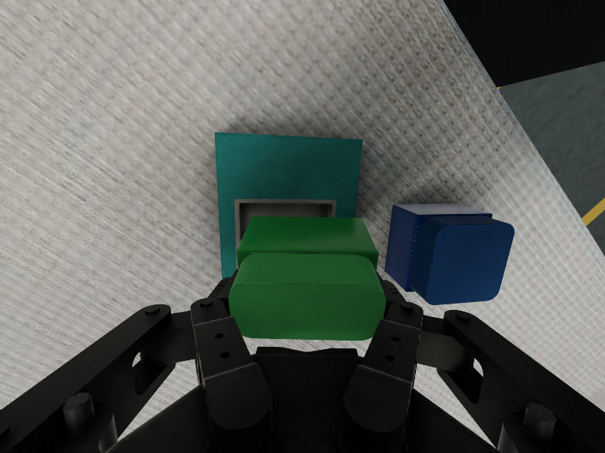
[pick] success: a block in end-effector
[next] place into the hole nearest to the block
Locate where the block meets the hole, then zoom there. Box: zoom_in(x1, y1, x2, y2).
zoom_in(170, 150, 430, 410)
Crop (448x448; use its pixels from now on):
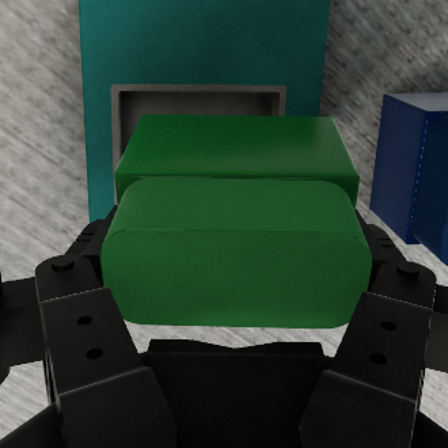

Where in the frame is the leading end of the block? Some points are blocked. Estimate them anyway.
(235, 197)

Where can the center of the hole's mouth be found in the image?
(199, 167)

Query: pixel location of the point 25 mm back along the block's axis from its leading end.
(235, 243)

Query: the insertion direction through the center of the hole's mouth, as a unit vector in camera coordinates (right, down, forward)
[-0.17, -0.28, 0.94]

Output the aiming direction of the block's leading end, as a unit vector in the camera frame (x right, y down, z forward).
[0.02, -0.42, 0.91]

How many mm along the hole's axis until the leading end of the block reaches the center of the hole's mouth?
31.5 mm

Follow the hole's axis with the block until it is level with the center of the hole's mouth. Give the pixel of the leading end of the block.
(221, 165)

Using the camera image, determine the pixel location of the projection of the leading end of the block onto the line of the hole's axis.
(209, 199)

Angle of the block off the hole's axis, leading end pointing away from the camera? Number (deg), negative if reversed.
-5

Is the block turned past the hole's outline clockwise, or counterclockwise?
counterclockwise

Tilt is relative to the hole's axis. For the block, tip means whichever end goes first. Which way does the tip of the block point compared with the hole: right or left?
Right

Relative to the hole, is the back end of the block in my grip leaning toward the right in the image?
No
